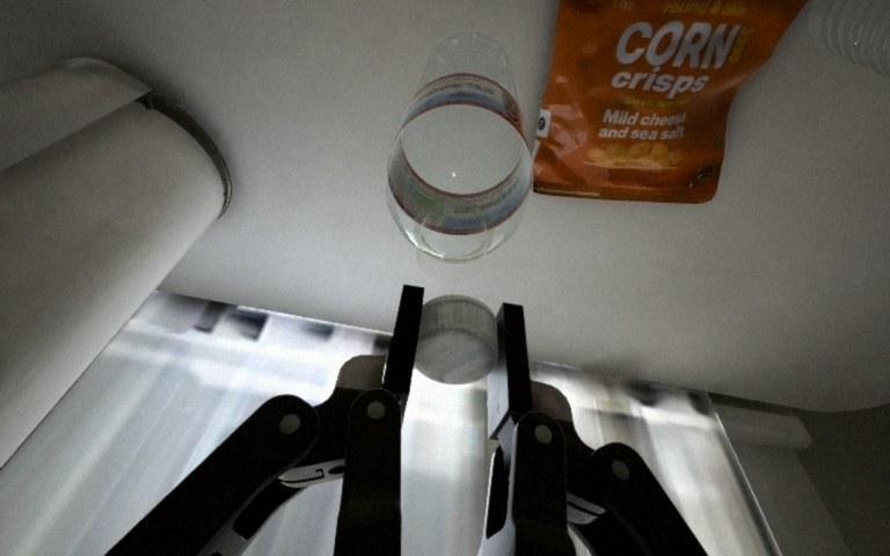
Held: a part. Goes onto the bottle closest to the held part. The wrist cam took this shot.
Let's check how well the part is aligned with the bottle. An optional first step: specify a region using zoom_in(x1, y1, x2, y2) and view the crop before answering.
zoom_in(330, 140, 610, 420)
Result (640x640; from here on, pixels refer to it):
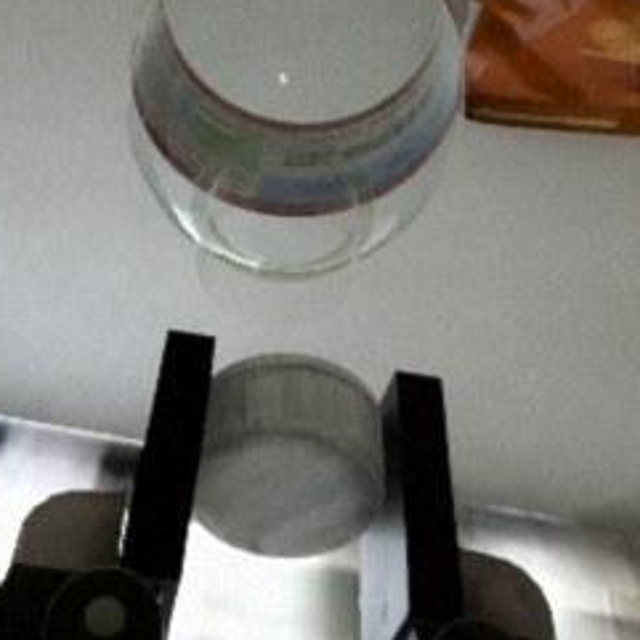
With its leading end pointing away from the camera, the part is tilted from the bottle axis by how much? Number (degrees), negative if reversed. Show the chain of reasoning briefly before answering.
If it were straight, the part would be seen about 51° from end-on
It's seen about 45° from end-on
Its tail end leans 51 - 45 = 6° toward the camera, so its leading end points away from the camera
So: 6
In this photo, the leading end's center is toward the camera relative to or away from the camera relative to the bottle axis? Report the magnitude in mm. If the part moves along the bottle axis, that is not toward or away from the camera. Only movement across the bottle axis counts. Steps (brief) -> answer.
Leading end at x=286, y=425, bottle at x=282, y=215
Gap along the axis ≈ 30.6 mm
Pushed straight on, it lands at x=296, y=287
Its miss has a component of 70.4 px away from the camera
Scale that way ≈ 4.56 px/mm
Offset = 70.4 / 4.56 = 15.4 mm
So: Away, 15.4 mm
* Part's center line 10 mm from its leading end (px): x=284, y=475
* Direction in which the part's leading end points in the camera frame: [0.05, -0.62, 0.79]
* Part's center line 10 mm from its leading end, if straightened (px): x=282, y=480
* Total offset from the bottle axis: 15.8 mm
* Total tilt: 6 degrees
